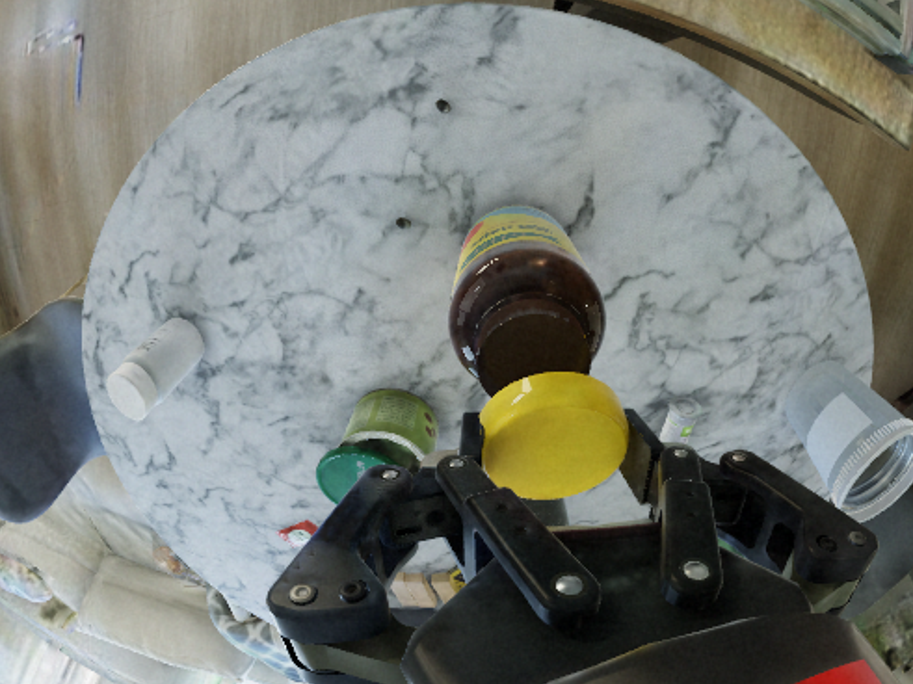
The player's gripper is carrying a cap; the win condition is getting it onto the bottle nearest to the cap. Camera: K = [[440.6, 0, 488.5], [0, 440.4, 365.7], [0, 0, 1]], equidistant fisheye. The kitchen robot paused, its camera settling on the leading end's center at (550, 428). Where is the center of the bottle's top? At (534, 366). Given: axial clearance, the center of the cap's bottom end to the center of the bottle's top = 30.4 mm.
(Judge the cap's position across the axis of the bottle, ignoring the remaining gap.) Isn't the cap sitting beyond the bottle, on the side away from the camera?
Yes
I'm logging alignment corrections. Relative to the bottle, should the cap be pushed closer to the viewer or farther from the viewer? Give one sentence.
It should be pushed closer to the viewer.
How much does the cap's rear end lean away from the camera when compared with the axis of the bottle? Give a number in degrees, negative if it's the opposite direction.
7
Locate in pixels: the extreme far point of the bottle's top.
(542, 412)
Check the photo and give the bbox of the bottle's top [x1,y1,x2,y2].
[475, 313, 591, 413]
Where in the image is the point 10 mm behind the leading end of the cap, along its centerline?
(554, 448)
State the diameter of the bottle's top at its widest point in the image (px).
116
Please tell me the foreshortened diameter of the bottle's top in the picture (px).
98
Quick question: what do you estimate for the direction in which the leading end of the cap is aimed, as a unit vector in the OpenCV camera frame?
[-0.03, -0.62, 0.78]
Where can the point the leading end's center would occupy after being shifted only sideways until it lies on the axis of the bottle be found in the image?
(541, 410)
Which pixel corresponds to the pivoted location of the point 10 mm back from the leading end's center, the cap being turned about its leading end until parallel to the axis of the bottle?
(553, 446)
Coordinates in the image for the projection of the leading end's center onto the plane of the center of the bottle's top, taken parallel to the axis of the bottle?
(542, 384)
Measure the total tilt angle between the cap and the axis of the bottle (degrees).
7
